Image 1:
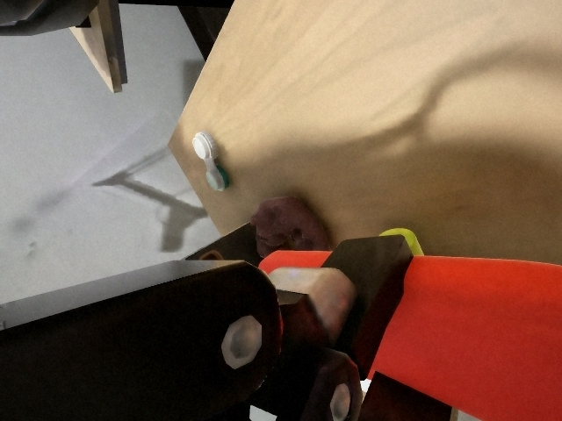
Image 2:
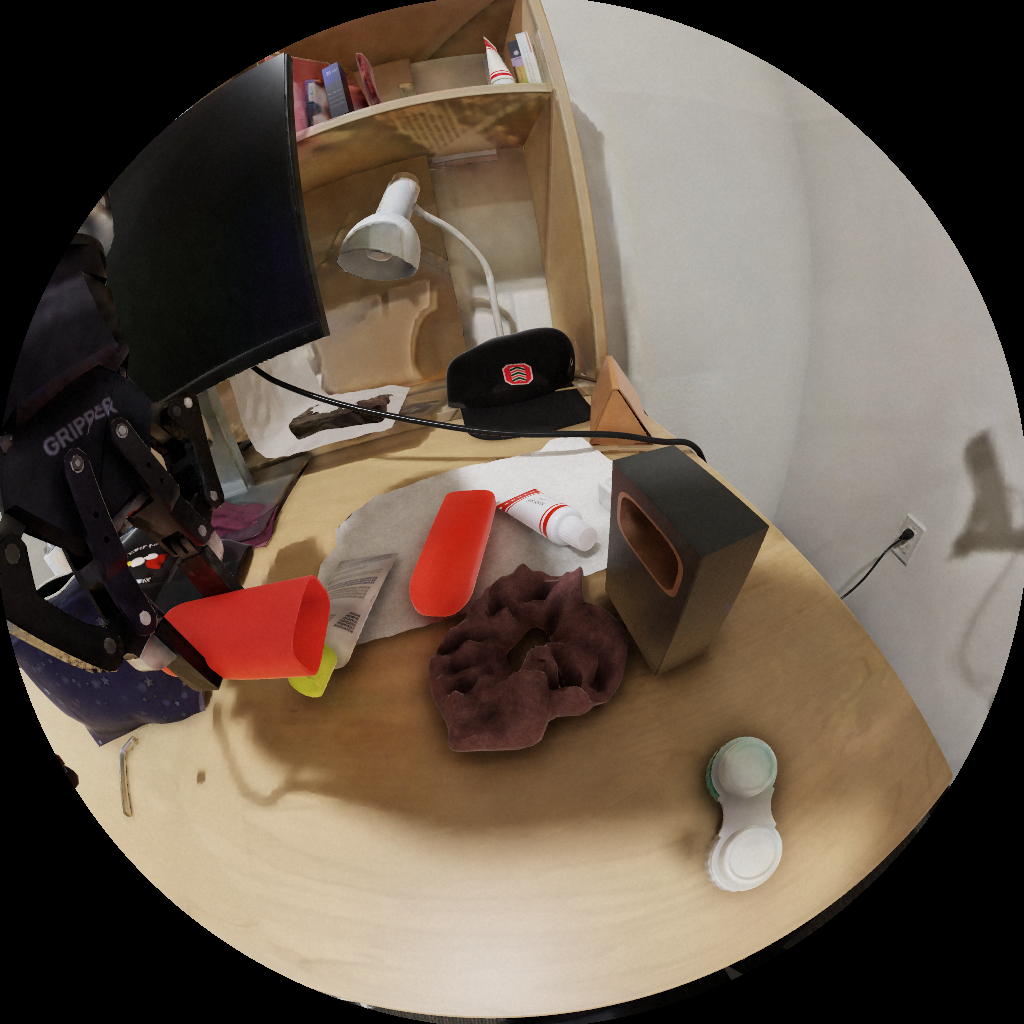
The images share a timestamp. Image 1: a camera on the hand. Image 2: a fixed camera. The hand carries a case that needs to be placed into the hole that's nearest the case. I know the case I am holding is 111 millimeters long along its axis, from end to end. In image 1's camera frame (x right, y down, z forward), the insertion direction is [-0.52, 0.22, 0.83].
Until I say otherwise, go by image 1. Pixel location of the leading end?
x=284, y=289
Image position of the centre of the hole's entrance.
x=217, y=273
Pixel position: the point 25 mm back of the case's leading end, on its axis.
x=317, y=297
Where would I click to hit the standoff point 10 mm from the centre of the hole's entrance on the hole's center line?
x=220, y=273
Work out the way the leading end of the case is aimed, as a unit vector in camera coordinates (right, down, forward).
[-0.57, 0.14, 0.81]
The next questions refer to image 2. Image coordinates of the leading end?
x=312, y=623
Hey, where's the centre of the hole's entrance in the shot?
x=646, y=541
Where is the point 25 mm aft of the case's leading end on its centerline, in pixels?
x=265, y=629
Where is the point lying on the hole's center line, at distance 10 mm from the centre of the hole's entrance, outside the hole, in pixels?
x=624, y=549
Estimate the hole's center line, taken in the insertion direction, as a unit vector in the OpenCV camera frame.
[0.95, -0.27, 0.13]
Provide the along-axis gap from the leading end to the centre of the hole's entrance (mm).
133.4
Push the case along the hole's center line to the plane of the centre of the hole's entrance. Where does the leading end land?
x=642, y=528
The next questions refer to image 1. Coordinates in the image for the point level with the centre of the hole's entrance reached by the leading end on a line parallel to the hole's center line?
x=215, y=278
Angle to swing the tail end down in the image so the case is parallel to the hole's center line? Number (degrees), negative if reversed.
-3.7
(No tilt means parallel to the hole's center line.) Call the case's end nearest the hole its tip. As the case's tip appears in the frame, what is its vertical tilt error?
Tip tilted up
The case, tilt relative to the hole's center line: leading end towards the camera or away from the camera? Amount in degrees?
4.0° towards
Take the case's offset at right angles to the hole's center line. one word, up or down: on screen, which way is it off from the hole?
down
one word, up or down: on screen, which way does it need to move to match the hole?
up
